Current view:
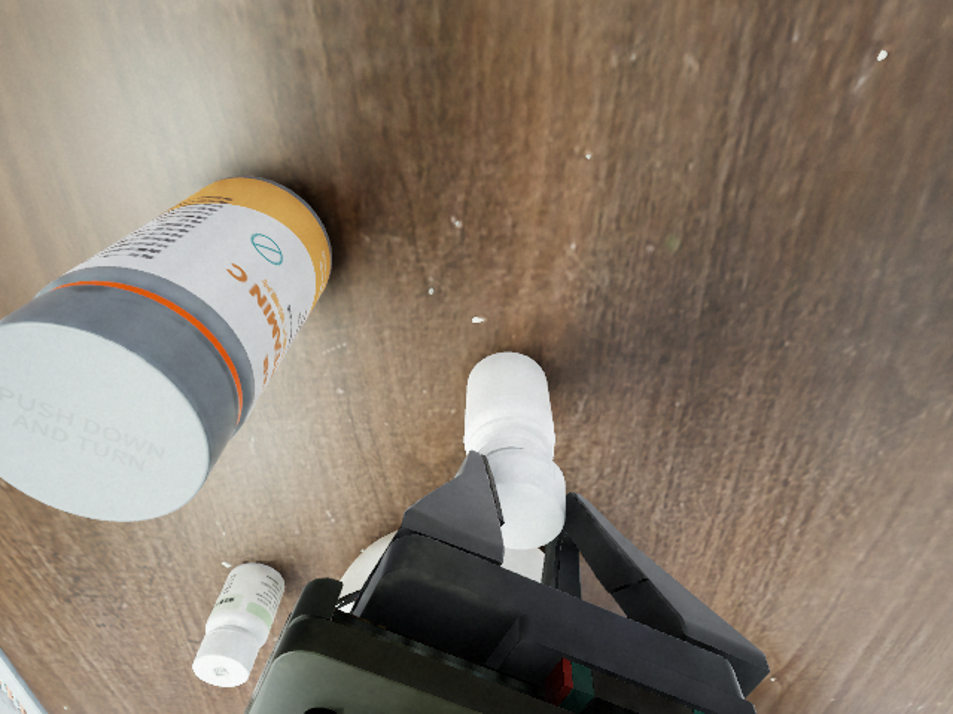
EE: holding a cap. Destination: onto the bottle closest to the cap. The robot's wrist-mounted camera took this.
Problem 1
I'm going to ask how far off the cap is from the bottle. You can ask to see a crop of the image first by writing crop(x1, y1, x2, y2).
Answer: crop(440, 380, 620, 560)
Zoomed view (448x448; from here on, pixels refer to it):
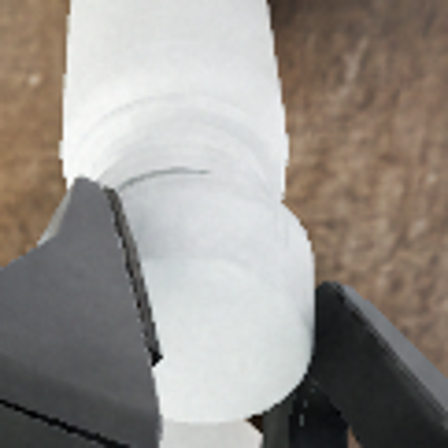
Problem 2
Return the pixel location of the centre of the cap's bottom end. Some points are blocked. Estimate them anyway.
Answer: (198, 258)
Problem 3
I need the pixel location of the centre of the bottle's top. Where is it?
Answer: (178, 240)
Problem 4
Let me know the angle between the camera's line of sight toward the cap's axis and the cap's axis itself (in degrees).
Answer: 44°
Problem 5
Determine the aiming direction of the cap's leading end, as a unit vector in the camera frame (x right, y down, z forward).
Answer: [0.12, -0.52, 0.85]
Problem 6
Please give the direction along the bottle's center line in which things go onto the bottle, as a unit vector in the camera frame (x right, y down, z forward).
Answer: [0.02, -0.52, 0.86]
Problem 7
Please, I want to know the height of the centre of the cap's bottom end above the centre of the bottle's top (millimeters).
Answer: 3.6 mm
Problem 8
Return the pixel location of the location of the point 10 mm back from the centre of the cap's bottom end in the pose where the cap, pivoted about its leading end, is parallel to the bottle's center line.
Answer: (202, 315)
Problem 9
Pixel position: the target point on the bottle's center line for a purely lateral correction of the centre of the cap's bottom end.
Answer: (178, 259)
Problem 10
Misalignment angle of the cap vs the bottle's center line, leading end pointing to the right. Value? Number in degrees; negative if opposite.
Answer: +5
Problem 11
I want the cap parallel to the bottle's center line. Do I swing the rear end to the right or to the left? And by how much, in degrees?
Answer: right, 5°
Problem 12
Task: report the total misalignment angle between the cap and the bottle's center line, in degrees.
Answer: 5°
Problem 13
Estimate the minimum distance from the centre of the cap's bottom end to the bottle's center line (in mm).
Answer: 2.6 mm
